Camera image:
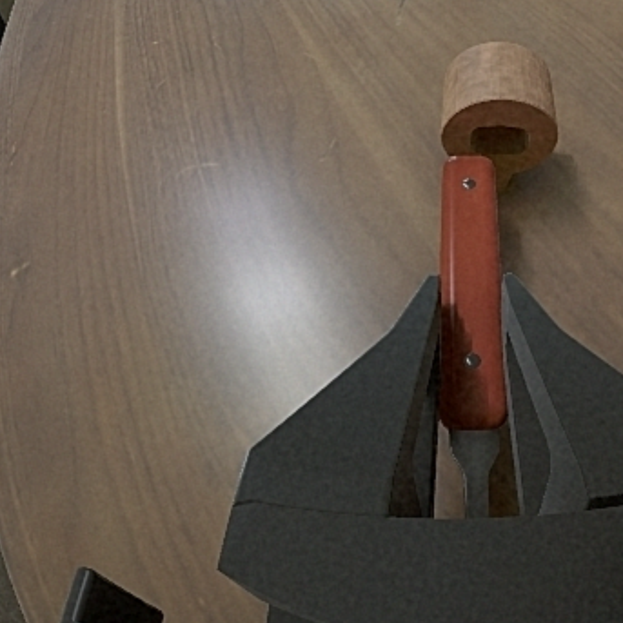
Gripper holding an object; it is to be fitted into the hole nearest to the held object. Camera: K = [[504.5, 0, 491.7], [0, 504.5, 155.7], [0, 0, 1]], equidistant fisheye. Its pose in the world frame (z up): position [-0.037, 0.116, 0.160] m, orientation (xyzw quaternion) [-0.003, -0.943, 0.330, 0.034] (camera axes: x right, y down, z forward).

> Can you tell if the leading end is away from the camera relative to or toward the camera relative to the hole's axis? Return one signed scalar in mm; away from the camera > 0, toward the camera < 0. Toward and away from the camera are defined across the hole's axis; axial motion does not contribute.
3
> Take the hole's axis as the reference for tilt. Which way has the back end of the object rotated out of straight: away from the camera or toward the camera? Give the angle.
Toward the camera, 3°
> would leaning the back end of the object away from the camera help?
yes
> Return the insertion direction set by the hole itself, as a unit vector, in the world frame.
[-0.01, -1.00, 0.00]
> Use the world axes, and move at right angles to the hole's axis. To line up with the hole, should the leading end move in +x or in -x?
-x
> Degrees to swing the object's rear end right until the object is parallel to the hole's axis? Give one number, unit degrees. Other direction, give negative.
-1
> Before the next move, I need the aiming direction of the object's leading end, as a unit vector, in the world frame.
[0.01, -1.00, -0.06]
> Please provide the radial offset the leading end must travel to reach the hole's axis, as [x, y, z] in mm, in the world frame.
[-10.3, 0.1, 3.8]
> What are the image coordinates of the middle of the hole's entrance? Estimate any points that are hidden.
(499, 140)
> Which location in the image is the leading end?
(468, 161)
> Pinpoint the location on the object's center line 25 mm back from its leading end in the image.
(469, 223)
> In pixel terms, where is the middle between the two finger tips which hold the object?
(471, 293)
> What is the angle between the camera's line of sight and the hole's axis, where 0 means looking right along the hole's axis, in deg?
50
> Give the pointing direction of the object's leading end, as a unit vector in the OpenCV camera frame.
[-0.04, -0.75, 0.67]
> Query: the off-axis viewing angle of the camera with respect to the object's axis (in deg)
49
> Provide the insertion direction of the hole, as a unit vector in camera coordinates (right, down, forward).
[-0.02, -0.78, 0.62]
